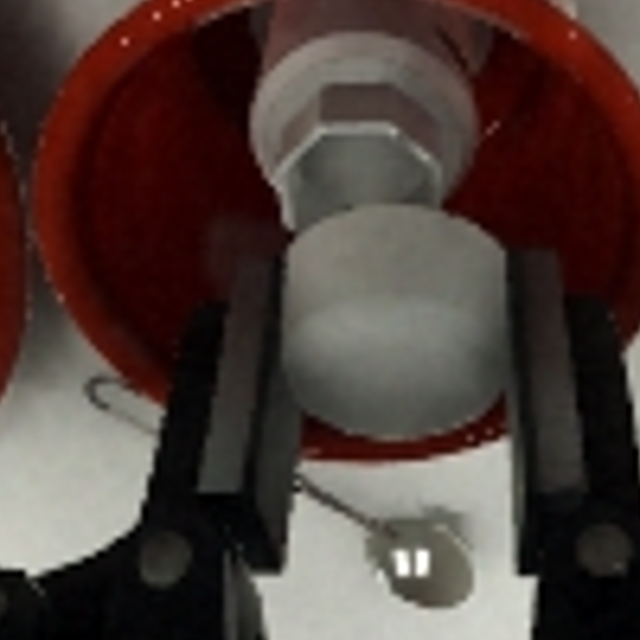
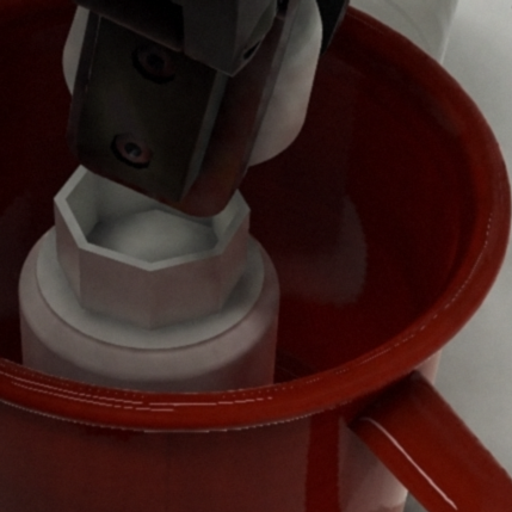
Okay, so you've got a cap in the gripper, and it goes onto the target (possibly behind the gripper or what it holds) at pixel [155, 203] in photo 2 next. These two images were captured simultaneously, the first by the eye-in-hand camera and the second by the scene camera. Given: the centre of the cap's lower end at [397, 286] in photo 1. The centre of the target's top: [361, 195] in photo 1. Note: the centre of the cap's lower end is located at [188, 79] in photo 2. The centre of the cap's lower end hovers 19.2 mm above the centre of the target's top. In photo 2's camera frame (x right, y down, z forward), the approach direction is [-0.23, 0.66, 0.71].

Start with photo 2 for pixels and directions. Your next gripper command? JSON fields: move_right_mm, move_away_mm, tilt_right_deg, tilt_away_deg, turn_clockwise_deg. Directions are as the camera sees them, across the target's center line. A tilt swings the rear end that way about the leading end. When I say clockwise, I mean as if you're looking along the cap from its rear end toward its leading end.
{"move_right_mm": -4.1, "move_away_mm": -4.1, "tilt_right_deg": -9, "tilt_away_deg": 6, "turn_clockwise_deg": 0}
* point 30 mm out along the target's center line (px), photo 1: [352, 329]
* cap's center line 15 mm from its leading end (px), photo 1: [394, 378]
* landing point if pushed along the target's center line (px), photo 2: [185, 184]
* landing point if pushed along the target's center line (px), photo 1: [398, 206]
